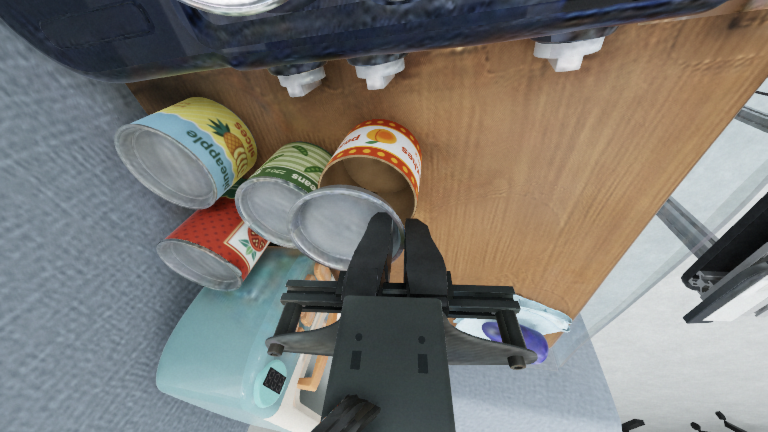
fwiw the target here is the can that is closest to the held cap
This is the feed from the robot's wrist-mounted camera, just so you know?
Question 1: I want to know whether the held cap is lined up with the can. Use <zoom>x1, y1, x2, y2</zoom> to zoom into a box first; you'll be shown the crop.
<zoom>260, 80, 480, 300</zoom>
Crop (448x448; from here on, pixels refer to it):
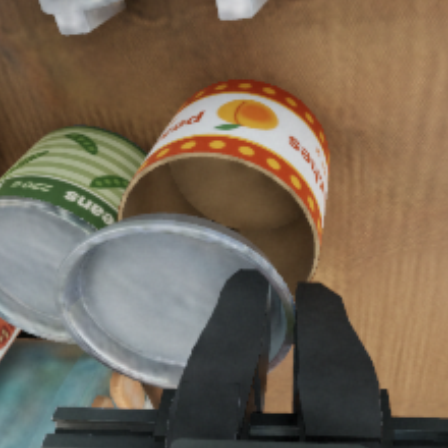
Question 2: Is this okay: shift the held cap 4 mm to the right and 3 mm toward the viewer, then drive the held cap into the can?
No. Swing the held cap's tail end 5° to the left, pivoting on its leading end. Then make that move, and guide it straight in.
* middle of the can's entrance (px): (217, 244)
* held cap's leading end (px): (181, 298)
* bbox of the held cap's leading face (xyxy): [76, 211, 286, 363]
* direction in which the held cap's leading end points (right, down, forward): [0.09, -0.68, 0.73]
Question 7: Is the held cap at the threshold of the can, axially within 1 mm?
no
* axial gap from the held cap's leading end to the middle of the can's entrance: 24 mm
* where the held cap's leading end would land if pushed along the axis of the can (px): (202, 246)
